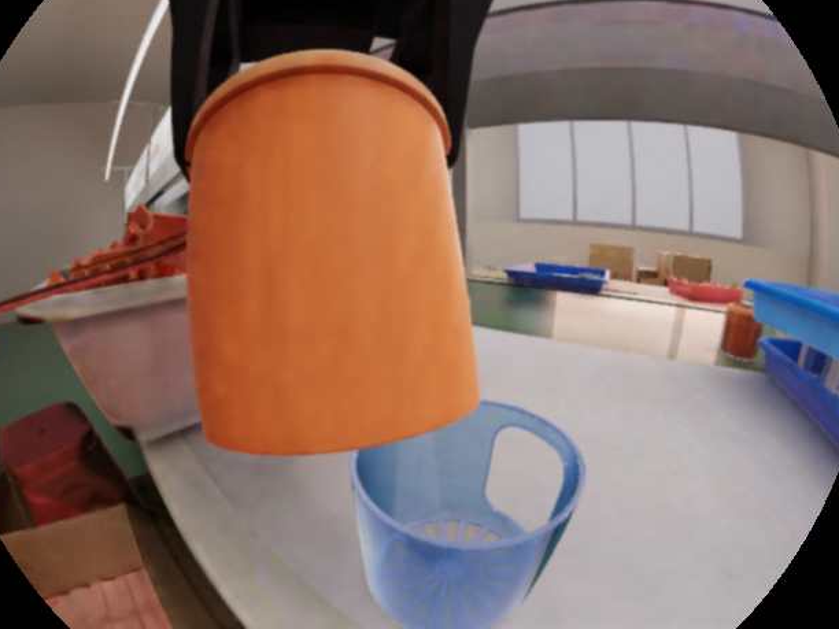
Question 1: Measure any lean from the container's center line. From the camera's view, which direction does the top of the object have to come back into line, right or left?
Right
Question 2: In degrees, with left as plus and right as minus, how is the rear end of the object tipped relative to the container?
+10°
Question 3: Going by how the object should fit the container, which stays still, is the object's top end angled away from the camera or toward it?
The top end is angled 21 degrees away from the camera.
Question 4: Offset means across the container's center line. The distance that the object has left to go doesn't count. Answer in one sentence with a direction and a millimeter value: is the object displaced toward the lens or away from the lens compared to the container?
It is displaced 12 mm toward the lens.
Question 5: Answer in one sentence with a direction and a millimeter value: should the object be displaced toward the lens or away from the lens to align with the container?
It should be displaced 12 mm away from the lens.
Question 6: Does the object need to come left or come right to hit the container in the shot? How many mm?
Right, 26 mm
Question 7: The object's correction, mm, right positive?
26 mm
